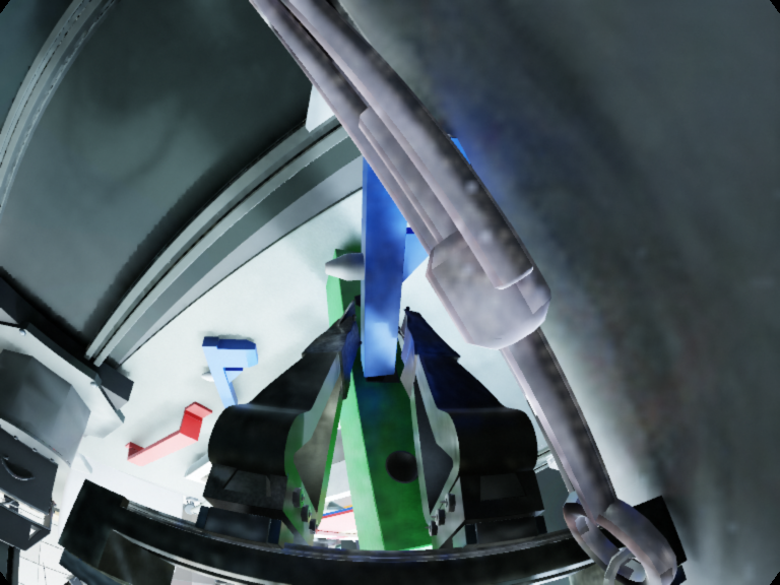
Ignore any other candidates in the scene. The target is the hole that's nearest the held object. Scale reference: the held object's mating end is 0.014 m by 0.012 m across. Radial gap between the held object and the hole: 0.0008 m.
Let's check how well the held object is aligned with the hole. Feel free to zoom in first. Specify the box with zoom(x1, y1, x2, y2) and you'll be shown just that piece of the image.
zoom(310, 280, 470, 440)
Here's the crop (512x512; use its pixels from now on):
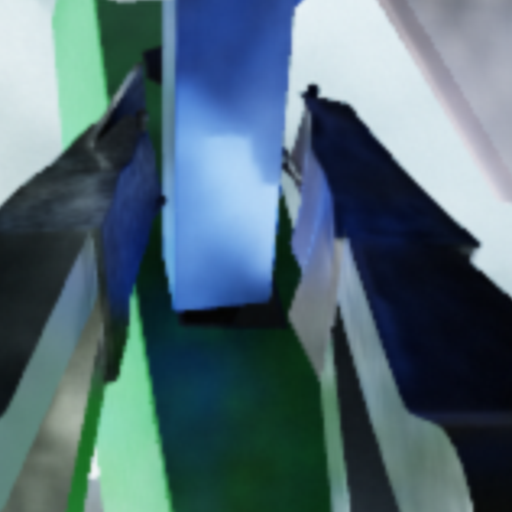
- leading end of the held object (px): (215, 277)
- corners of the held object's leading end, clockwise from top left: (163, 253), (254, 245), (270, 302), (174, 312)
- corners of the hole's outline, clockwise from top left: (170, 251), (264, 255), (282, 325), (183, 323)
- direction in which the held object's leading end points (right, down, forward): [-0.05, 0.84, 0.55]
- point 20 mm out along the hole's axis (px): (265, 201)
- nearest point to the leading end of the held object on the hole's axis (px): (234, 268)
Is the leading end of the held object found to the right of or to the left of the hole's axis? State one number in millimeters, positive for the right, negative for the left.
-2
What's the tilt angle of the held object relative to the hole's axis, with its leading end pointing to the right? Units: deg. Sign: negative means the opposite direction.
15.0
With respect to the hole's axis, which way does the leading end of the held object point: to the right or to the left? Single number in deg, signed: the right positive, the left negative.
15.0
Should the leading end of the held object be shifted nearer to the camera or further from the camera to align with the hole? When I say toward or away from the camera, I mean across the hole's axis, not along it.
further
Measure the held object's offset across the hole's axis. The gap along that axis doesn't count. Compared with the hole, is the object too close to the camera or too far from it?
Too close
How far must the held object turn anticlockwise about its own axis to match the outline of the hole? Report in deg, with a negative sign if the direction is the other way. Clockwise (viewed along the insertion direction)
1.6
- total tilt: 15.0°
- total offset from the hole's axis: 4 mm
